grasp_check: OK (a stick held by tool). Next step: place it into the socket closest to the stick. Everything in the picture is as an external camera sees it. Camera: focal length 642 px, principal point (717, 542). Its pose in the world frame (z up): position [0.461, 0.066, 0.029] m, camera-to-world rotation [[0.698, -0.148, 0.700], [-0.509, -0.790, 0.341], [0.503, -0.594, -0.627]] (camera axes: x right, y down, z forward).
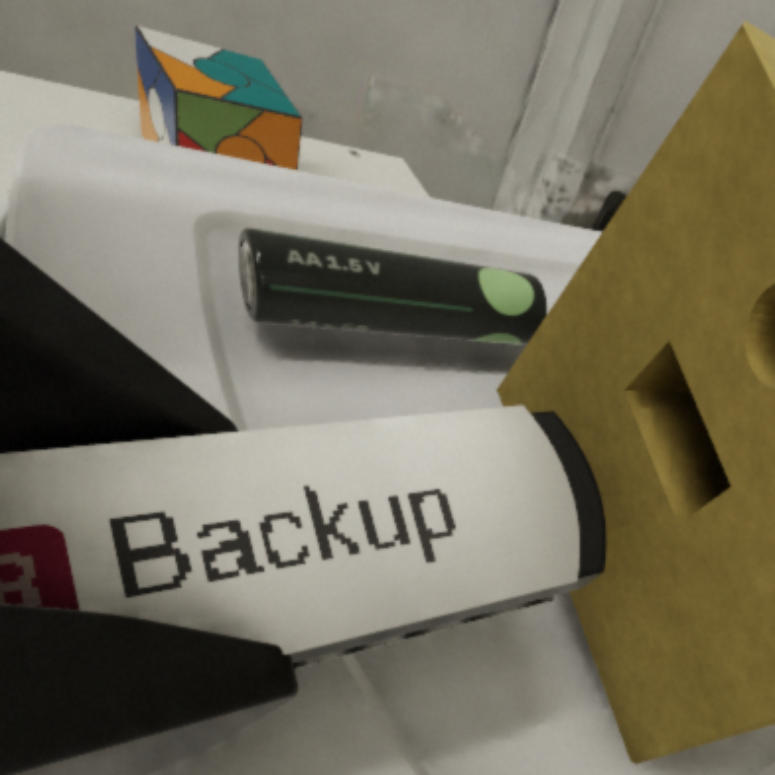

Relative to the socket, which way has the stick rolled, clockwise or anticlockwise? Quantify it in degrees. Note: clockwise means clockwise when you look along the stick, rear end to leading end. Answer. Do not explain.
clockwise, 4.7°

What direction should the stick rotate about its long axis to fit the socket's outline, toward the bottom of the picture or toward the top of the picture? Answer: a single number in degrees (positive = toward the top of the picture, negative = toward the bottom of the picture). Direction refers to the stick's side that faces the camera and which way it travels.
4.7

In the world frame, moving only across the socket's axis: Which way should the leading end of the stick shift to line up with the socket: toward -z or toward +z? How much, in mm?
+z, 4 mm

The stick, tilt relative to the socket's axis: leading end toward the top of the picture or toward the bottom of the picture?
up

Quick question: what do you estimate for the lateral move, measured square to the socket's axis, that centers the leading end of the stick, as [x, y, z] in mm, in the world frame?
[0.0, 5.2, 4.0]

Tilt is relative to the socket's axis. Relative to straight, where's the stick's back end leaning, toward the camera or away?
It's leaning away from the camera.

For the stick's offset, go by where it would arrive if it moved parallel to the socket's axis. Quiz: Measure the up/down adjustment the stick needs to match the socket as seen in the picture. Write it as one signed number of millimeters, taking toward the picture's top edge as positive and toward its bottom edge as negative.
+7 mm

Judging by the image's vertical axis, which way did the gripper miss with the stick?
Down

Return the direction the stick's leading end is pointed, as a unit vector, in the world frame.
[0.98, -0.07, 0.20]

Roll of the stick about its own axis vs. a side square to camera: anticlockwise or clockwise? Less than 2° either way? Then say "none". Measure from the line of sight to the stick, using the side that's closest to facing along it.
anticlockwise

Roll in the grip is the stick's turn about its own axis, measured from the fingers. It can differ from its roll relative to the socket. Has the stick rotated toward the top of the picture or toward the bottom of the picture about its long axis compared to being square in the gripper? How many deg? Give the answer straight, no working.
down, 14.1°

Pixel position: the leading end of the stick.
(587, 498)

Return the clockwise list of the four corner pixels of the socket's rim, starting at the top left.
(669, 340), (731, 486), (678, 525), (623, 390)

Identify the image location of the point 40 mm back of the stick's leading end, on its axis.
(104, 587)

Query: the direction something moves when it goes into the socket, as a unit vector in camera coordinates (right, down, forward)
[0.70, -0.15, 0.70]

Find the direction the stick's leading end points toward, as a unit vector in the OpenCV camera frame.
[0.82, -0.21, 0.53]

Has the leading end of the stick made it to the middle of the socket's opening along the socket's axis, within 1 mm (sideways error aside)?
no

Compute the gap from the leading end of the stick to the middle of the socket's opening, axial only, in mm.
14 mm

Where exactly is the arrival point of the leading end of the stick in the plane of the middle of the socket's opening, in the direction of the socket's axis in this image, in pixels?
(679, 487)
